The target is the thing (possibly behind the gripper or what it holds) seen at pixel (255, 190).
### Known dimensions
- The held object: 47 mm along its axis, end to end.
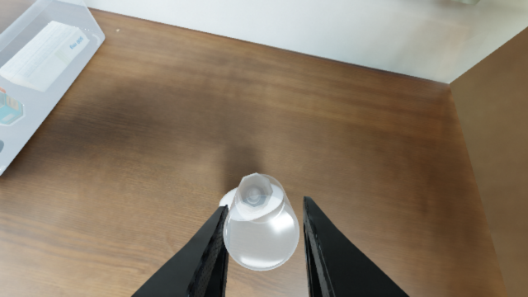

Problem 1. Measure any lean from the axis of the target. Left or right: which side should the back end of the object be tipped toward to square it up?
Right
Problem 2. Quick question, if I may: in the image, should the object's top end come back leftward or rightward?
It should come back 4° rightward.
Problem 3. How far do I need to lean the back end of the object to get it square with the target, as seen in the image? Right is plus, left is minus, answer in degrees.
4°
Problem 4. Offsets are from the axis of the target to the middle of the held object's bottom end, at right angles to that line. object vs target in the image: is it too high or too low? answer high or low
low
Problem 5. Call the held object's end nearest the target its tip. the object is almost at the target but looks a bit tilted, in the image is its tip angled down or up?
its tip is angled up.
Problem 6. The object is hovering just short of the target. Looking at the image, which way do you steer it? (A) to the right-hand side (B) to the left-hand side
B
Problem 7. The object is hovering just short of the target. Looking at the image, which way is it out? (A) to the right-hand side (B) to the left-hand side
A
